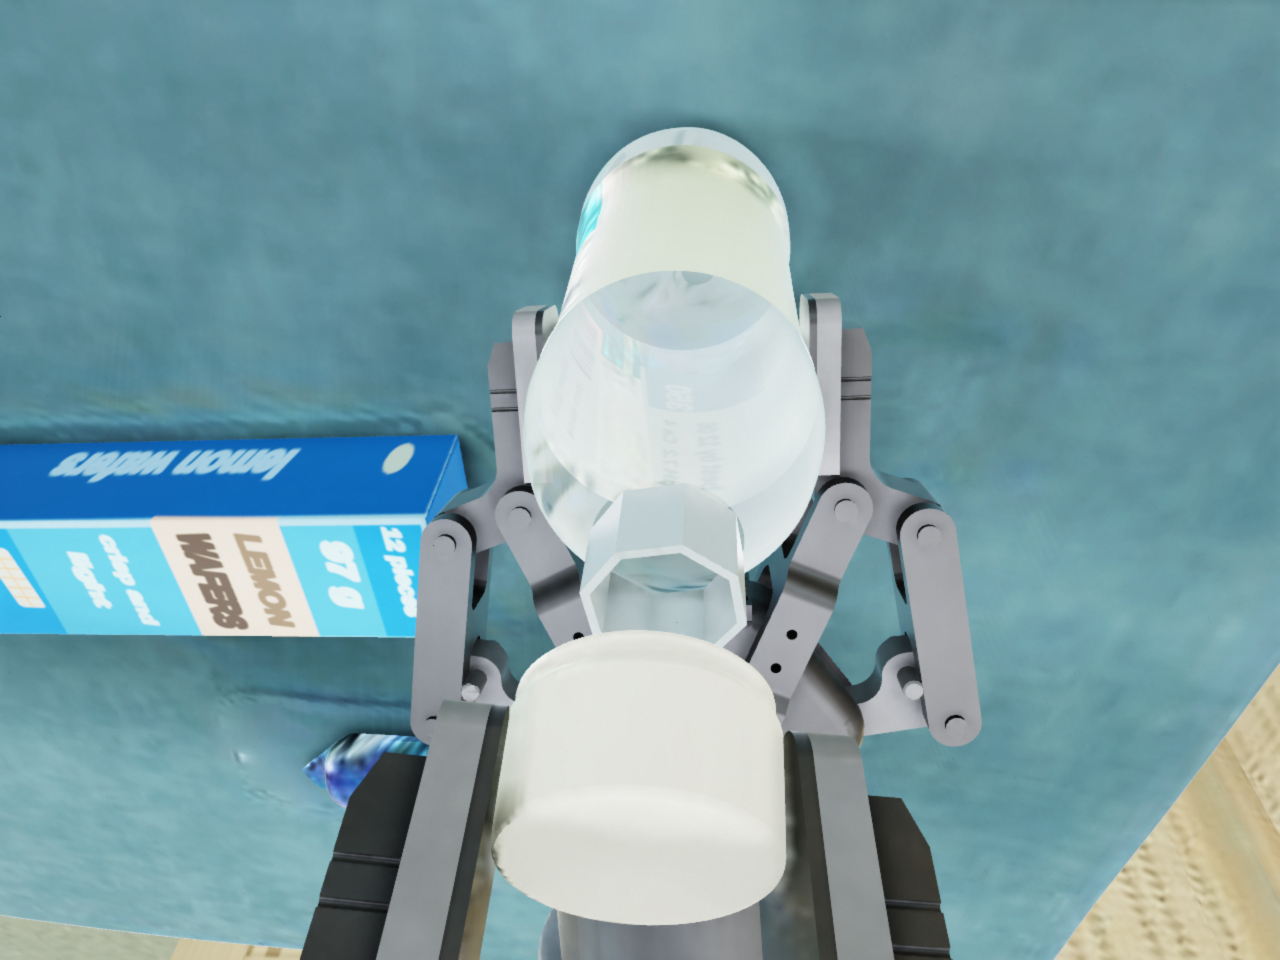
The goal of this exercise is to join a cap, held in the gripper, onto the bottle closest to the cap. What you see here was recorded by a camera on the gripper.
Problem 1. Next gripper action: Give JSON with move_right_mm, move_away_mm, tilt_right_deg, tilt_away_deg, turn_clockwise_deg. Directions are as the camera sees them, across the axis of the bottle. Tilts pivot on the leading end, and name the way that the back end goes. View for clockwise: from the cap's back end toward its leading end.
{"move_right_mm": 1.7, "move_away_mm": 12.5, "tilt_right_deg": -1, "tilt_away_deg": -7, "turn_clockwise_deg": 0}
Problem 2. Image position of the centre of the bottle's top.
(663, 609)
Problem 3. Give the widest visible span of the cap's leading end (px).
259 px
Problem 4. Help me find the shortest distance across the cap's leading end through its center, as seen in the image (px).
145 px
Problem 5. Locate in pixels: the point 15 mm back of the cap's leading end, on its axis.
(638, 833)
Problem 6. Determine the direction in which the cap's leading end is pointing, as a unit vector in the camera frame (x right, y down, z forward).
[0.05, -0.68, 0.73]
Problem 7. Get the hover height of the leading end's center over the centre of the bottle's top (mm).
30 mm
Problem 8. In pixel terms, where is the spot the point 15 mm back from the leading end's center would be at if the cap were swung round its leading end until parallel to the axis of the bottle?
(637, 823)
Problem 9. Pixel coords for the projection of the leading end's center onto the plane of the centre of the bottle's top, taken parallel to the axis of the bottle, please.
(656, 544)
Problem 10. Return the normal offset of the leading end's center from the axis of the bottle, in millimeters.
13 mm
